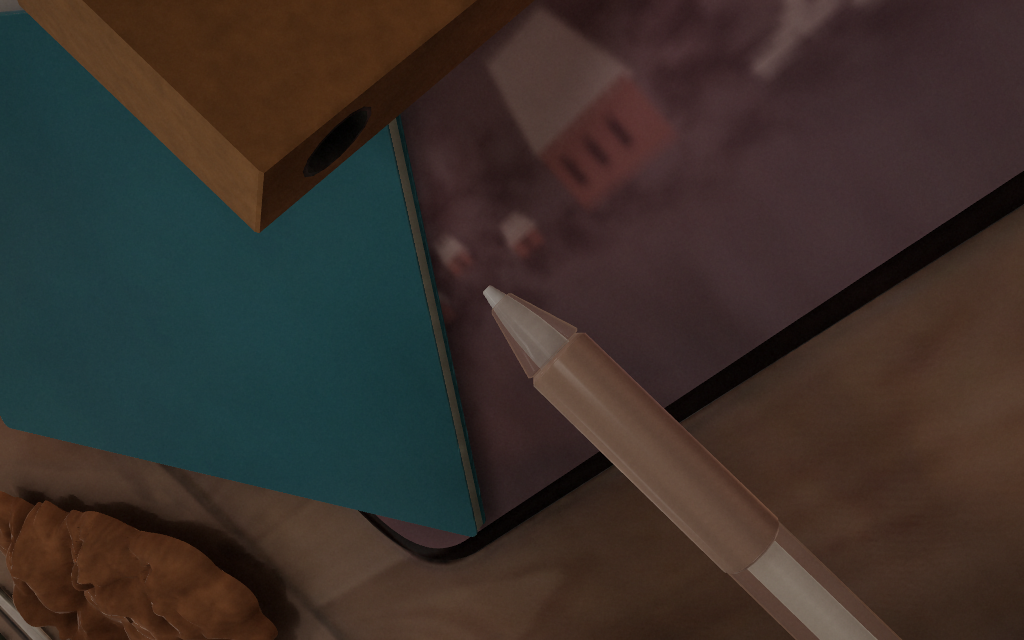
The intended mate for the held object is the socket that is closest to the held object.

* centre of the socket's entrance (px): (337, 142)
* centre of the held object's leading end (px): (486, 288)
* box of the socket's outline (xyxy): [307, 110, 367, 172]
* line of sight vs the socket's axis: 76°
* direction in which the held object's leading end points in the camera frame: [-0.72, -0.69, 0.08]
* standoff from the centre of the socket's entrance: 28.5 mm
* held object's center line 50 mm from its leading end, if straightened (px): (738, 533)
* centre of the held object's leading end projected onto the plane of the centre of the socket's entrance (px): (340, 147)

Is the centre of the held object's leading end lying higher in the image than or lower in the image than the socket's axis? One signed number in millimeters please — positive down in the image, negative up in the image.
0.3

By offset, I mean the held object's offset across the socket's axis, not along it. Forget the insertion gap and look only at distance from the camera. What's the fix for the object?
Move it toward the camera.

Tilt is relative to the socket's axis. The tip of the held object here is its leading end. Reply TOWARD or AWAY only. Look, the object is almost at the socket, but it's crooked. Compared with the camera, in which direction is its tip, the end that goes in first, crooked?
AWAY

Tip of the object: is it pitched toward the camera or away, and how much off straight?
Away, 6°
